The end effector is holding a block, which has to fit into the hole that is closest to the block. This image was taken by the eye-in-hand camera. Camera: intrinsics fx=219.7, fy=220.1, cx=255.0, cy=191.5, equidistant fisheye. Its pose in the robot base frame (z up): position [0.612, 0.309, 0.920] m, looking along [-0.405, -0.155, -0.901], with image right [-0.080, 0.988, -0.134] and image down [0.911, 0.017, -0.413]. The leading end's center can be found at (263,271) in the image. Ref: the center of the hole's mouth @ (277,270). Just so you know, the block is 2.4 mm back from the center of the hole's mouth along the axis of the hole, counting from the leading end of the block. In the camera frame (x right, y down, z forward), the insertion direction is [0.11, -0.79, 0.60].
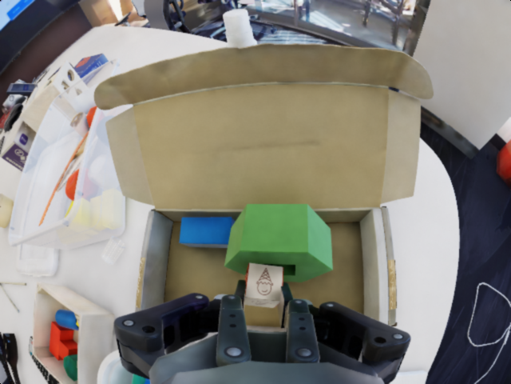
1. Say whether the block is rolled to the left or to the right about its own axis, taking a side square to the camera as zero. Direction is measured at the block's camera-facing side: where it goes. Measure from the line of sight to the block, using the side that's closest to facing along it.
right

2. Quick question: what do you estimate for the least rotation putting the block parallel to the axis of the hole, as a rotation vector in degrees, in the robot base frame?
[0, 4, -1]

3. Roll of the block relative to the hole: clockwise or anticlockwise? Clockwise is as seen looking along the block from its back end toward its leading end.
clockwise

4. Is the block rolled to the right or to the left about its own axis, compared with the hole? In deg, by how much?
15 deg right

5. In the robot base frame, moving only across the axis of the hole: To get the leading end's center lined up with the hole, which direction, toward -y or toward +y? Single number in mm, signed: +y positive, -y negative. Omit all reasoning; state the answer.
11.1

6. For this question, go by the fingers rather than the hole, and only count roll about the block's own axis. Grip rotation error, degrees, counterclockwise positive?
-5°

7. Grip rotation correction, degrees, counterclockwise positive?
+5°

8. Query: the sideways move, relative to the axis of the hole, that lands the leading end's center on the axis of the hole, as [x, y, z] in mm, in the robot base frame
[0.7, 11.1, -2.9]

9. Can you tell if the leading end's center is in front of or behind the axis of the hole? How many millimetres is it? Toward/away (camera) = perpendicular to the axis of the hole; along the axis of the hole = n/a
Can't tell exactly from this view: somewhere between 6.0 mm in front and 7.0 mm behind. I'd look again from closer, or from another side.

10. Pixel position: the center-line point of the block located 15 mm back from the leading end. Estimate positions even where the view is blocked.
(262,288)

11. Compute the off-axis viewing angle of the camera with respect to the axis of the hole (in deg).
73

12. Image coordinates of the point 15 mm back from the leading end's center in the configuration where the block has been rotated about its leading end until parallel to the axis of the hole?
(261,288)

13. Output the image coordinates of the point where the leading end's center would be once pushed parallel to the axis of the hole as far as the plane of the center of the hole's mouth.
(263,268)

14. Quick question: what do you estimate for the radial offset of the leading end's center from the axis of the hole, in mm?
11.5
